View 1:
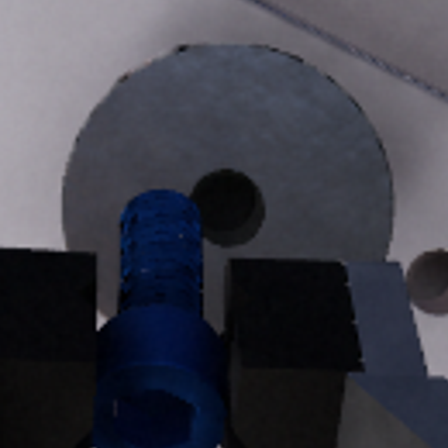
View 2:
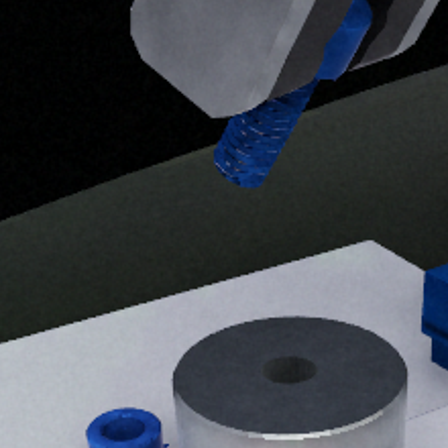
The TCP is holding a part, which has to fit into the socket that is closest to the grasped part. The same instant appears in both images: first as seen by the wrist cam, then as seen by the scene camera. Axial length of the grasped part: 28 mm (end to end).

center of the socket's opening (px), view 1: [227, 208]
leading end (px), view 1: [160, 218]
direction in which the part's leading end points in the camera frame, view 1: [0.07, -0.57, 0.82]
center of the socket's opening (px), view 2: [289, 369]
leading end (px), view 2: [238, 168]
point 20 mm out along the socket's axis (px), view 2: [286, 257]
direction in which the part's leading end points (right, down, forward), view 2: [-0.38, 0.55, 0.74]
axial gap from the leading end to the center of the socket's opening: 36 mm
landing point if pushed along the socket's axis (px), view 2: [250, 388]
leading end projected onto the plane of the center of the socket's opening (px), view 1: [157, 187]

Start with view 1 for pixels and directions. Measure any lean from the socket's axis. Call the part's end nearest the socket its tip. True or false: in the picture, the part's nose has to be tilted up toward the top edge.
False

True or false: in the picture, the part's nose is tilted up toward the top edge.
True

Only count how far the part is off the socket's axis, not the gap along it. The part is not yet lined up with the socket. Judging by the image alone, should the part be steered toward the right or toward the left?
Toward the right

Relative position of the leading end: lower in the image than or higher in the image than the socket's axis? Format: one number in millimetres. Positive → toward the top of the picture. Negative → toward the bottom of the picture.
2

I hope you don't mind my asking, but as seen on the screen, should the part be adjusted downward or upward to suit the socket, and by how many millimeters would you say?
Downward, 2 mm

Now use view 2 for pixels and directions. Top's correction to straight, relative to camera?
20° away from the camera.
